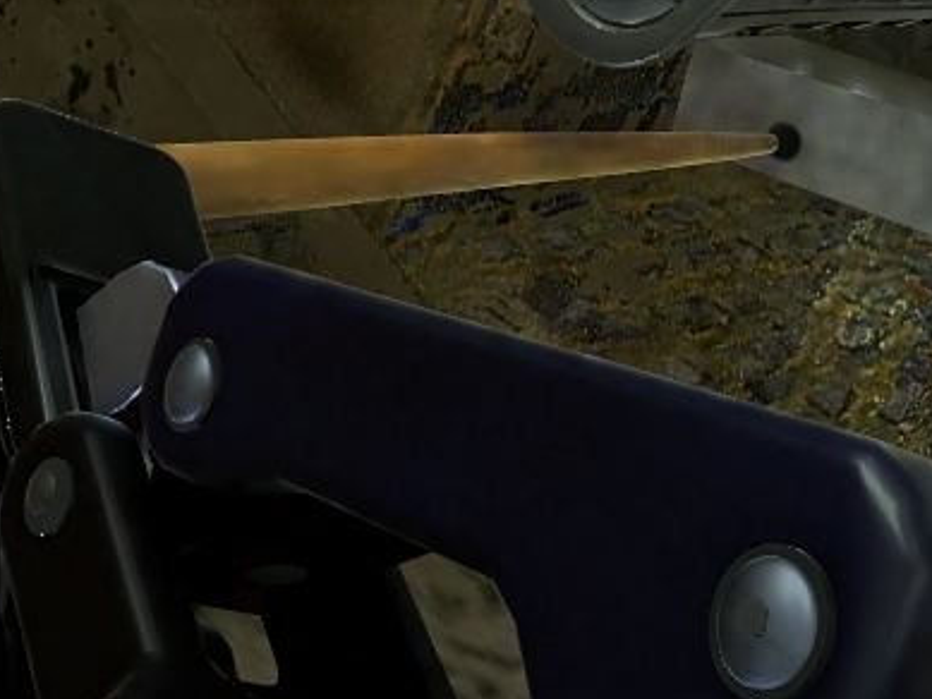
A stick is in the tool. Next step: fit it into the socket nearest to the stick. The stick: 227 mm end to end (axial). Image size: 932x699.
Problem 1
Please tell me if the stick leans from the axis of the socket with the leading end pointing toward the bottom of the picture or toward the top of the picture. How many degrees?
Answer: down, 1 degree

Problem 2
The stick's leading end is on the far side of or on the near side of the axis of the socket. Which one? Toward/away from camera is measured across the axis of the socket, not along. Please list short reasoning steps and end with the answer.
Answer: Leading end at (770, 143), socket at (784, 142)
Gap along the axis ≈ 1.2 mm
Pushed straight in, it lands at (773, 142)
Its miss has a component of 10.8 px to the far side
Scale that way ≈ 5.2 px/mm
Offset = 10.8 / 5.2 = 2.1 mm
So: far side

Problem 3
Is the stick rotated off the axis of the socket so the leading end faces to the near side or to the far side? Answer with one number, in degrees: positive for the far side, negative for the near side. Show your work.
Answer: Leading end at (770, 143)
50 mm back along its center line: (655, 151)
If it were straight, that would be at (624, 160)
The difference has a component of 30.1 px to the near side
At about 5.63 px/mm, that's 30.1 / 5.63 = 5.3 mm
Its back end leans asin(5.3 / 50) = 6° that way, so its leading end points to the far side
So: 6
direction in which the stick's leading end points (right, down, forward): [0.53, -0.04, 0.84]
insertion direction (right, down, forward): [0.62, -0.07, 0.78]
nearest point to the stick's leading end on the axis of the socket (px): (780, 142)
